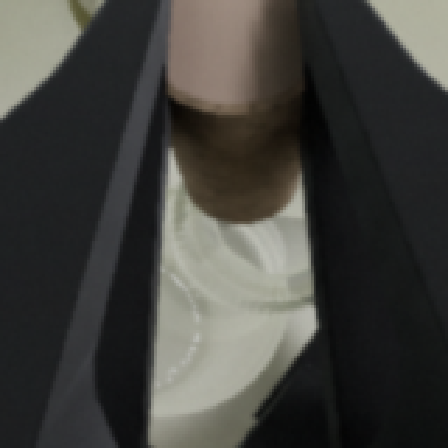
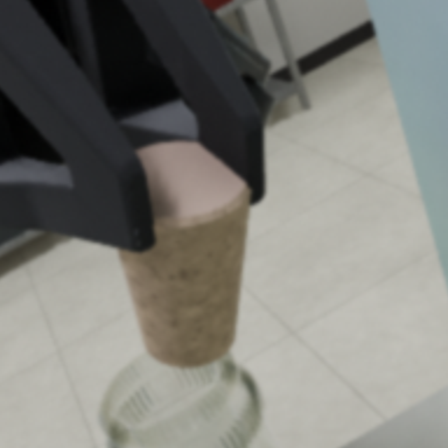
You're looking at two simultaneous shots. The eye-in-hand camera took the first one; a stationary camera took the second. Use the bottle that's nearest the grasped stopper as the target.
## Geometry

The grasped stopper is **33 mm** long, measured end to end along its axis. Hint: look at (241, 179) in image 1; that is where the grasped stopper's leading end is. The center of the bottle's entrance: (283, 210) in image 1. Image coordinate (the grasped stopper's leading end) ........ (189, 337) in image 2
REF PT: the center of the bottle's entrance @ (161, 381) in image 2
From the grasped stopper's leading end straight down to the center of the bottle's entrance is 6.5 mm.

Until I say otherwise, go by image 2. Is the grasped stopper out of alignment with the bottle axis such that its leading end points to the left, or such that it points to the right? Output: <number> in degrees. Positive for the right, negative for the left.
-16

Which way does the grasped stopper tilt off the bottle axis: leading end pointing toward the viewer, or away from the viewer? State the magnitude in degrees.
Away, 16°

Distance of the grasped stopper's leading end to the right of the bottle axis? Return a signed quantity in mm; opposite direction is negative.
8.3

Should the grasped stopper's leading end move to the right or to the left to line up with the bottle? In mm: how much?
Left, 8.3 mm
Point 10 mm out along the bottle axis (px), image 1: (300, 197)
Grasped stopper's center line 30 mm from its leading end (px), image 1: (234, 54)
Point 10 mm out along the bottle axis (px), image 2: (138, 340)
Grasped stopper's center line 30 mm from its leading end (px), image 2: (177, 196)
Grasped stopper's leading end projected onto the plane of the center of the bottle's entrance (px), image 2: (203, 364)
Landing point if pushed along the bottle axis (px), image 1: (233, 189)

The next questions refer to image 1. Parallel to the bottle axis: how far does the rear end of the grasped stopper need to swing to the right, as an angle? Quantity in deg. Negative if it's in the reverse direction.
13
